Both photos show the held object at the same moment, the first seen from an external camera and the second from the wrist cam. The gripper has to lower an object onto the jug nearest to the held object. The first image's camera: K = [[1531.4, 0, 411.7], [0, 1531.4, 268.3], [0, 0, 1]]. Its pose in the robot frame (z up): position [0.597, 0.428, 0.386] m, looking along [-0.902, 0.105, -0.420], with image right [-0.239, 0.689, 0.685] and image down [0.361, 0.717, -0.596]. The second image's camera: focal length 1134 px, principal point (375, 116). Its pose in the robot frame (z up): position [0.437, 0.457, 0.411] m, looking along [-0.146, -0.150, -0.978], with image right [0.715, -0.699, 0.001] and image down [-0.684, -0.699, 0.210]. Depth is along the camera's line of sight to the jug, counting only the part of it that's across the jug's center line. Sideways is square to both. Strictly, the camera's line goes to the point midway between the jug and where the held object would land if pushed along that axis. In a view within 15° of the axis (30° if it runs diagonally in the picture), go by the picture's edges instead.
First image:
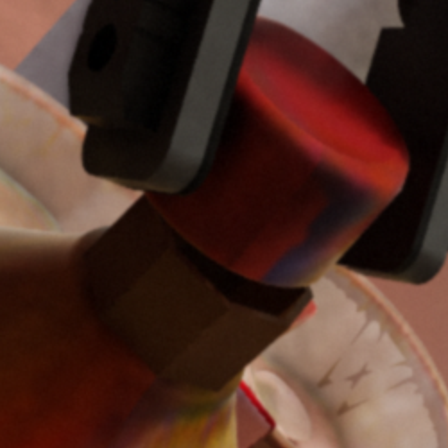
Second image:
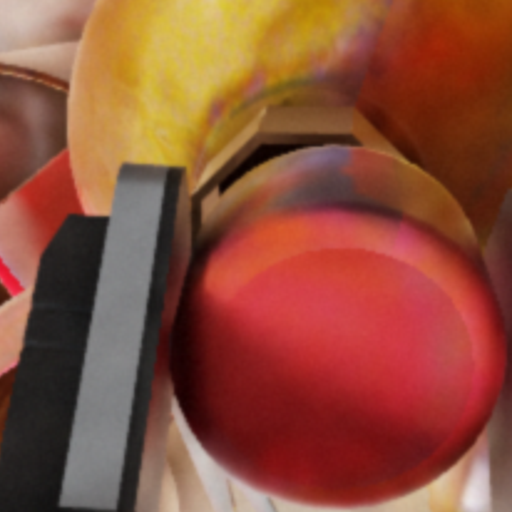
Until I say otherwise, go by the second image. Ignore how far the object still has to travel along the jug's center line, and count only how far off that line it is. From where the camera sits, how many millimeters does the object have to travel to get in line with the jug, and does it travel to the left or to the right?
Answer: 4 mm, to the left

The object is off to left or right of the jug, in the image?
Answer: Right

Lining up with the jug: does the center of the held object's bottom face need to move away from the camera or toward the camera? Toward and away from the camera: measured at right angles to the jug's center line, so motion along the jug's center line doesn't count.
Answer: Toward

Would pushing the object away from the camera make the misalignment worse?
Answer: Yes

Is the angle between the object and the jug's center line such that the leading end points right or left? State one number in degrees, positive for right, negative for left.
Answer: -4

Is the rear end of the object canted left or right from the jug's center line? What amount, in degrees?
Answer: Right, 4°

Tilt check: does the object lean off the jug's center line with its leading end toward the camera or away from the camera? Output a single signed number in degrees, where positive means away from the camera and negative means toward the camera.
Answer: -4

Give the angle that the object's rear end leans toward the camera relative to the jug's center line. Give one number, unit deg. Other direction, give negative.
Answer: -4
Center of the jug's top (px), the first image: (234, 242)
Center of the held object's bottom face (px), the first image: (225, 199)
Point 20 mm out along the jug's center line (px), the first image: (325, 157)
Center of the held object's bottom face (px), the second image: (335, 282)
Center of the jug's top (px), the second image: (304, 243)
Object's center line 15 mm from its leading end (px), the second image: (339, 340)
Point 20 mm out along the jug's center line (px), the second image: (293, 302)
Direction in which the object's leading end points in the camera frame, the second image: [-0.06, -0.29, 0.96]
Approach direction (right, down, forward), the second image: [0.00, -0.21, 0.98]
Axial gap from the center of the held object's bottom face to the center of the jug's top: 4 mm
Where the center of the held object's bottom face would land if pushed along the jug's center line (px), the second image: (336, 270)
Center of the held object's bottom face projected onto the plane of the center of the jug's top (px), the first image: (207, 217)

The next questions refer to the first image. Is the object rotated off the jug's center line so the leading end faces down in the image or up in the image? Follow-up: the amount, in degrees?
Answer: Down, 6°

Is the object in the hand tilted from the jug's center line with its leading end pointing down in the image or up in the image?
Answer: Down
